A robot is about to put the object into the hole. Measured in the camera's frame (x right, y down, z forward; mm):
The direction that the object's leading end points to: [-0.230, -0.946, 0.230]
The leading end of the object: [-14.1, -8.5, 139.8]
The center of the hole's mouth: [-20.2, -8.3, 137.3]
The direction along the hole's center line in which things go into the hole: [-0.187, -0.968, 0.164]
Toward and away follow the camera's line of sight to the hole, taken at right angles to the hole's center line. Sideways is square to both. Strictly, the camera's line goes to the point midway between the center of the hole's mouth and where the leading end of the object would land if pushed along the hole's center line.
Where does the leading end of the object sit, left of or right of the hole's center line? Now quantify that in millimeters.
6 mm right
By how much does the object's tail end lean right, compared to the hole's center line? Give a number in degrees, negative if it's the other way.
2
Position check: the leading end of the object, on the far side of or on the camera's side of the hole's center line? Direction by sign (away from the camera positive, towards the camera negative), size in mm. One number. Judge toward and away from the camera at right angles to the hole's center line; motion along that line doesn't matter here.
2
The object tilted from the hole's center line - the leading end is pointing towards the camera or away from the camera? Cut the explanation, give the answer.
away
